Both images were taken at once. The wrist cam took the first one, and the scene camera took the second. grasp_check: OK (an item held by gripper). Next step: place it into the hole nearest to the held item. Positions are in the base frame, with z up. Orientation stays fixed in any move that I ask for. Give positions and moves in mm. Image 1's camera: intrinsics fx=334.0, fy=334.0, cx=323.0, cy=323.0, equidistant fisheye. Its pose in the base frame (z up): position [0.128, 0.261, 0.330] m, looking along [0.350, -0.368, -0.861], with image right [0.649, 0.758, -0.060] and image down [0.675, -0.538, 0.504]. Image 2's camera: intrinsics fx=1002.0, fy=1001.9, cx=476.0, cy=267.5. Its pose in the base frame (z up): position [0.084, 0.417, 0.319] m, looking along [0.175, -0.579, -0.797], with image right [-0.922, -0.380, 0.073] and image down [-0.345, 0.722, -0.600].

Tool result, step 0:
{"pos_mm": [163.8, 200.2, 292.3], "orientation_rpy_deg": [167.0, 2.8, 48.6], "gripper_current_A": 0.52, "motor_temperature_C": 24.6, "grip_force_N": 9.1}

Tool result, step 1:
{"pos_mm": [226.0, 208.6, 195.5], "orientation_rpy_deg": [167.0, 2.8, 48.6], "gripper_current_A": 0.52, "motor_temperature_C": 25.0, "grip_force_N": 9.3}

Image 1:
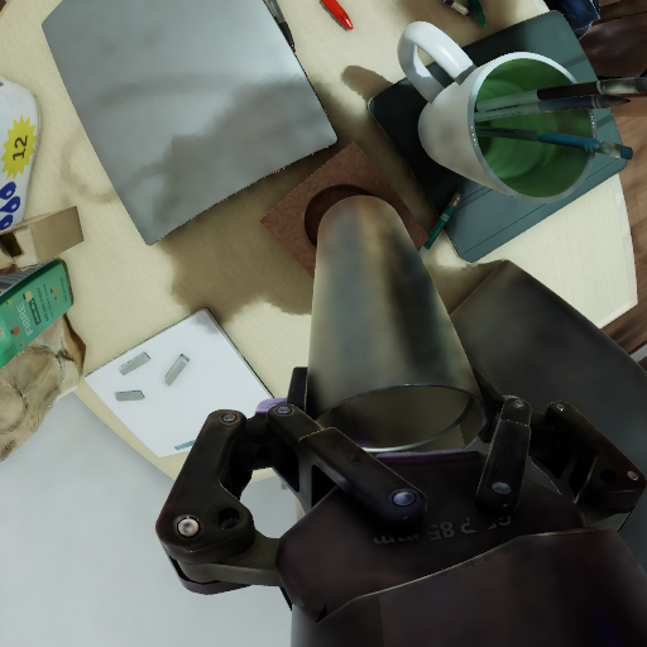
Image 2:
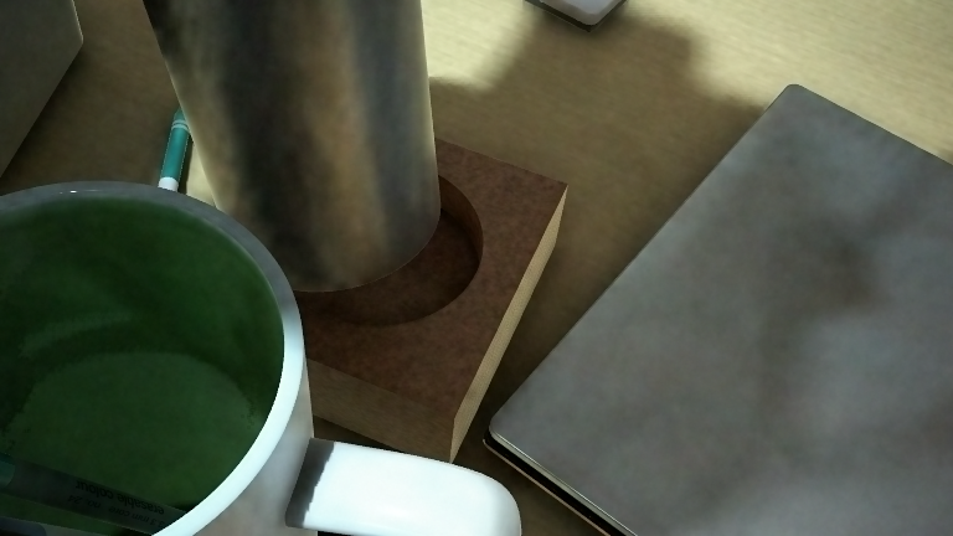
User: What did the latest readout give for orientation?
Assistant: [167.0, 2.8, 48.6]
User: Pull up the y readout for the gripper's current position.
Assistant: 208.6
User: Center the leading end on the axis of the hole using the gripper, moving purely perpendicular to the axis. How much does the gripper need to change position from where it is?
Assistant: [-11.8, -8.4, 0.0]
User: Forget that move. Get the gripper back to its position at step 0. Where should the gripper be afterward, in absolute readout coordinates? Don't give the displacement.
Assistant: [163.8, 200.2, 292.3]
